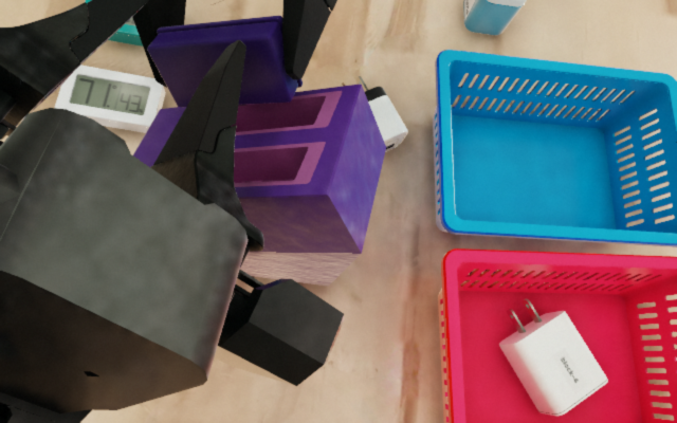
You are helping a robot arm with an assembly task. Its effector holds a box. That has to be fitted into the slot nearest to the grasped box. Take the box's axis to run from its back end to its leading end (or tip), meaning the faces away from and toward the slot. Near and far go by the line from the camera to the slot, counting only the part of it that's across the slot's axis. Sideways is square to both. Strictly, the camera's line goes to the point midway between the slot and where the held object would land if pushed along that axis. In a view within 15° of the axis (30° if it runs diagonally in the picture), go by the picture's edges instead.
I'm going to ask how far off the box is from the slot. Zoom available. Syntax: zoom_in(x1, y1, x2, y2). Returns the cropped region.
zoom_in(110, 0, 380, 270)
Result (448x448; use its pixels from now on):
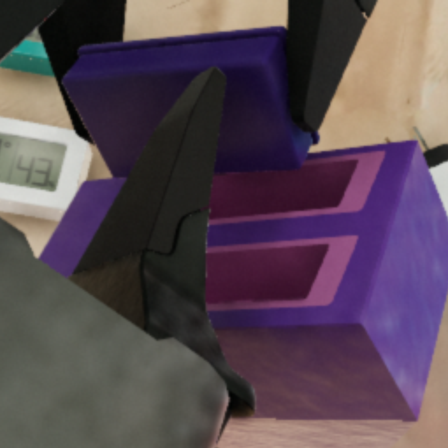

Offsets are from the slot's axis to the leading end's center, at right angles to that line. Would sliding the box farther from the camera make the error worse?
Yes

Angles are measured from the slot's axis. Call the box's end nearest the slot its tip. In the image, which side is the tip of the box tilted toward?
Left

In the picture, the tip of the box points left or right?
left

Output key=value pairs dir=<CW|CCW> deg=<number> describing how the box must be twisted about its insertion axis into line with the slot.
dir=CW deg=1.9

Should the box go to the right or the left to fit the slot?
It should go to the right.

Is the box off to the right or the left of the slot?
It's off to the left.
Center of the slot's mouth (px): (251, 193)
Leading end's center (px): (214, 161)
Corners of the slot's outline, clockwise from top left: (172, 181), (359, 158), (342, 206), (150, 225)
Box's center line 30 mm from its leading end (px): (171, 60)
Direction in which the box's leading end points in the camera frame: [0.21, 0.67, 0.71]

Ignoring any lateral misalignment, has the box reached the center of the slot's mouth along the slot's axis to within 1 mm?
No
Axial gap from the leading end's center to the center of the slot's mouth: 10.8 mm
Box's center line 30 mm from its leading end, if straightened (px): (155, 68)
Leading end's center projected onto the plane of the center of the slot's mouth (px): (232, 191)
